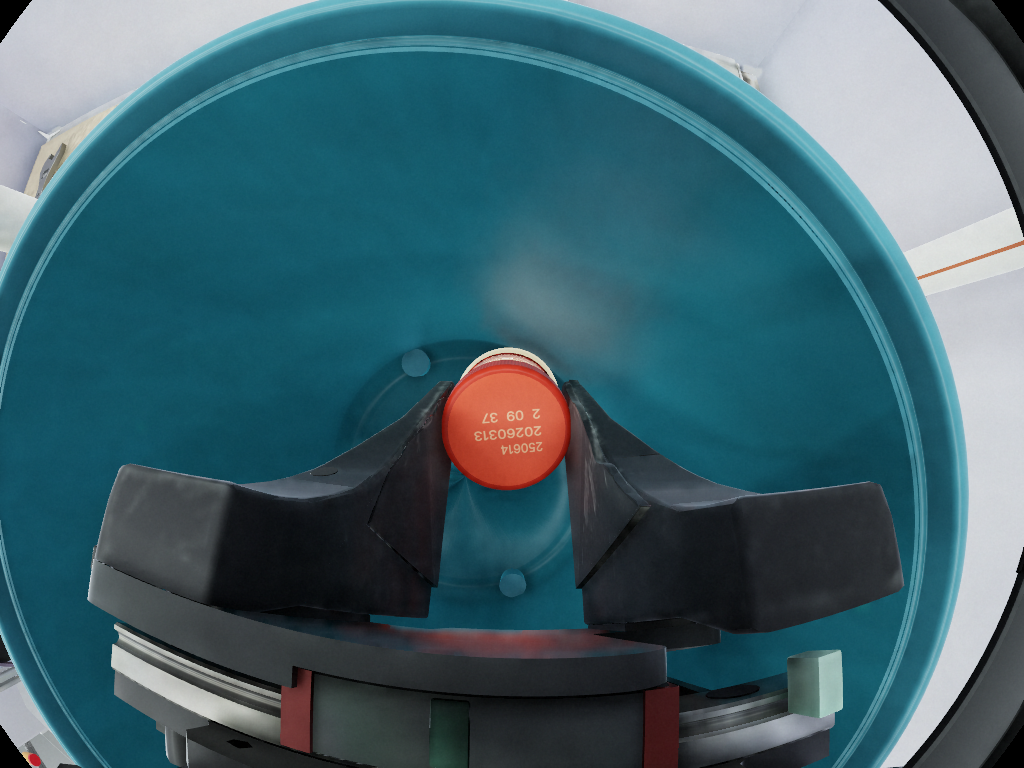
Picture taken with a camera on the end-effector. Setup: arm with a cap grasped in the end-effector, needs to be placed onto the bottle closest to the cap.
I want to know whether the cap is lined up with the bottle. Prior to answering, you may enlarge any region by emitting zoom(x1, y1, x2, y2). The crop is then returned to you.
zoom(410, 320, 600, 510)
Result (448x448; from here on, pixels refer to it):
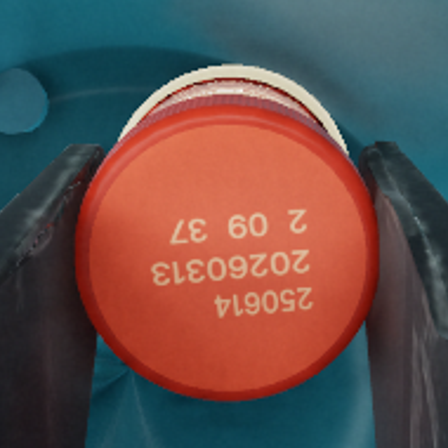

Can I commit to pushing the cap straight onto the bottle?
Not yet. Swing the cap's back end 11.8 deg toward the top of the picture, pivoting on its leading end. Move the cap 6 mm toward the top of the picture. Then slide it straight on.

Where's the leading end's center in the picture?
(227, 239)

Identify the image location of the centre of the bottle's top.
(228, 194)

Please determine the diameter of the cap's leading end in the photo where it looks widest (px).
291 px

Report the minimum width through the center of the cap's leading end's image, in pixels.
279 px

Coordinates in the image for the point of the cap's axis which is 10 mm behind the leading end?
(227, 259)

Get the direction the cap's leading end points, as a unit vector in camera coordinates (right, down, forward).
[-0.02, -0.17, 0.99]

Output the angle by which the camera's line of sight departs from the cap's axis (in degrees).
14.7 deg

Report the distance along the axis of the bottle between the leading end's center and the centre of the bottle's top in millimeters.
Unclear from nearly end-on: roughly 14 to 32 mm. A side view would settle it.

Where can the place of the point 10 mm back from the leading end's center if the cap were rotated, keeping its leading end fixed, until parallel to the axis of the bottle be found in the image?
(227, 243)

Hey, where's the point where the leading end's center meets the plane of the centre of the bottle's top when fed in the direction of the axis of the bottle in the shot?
(228, 231)
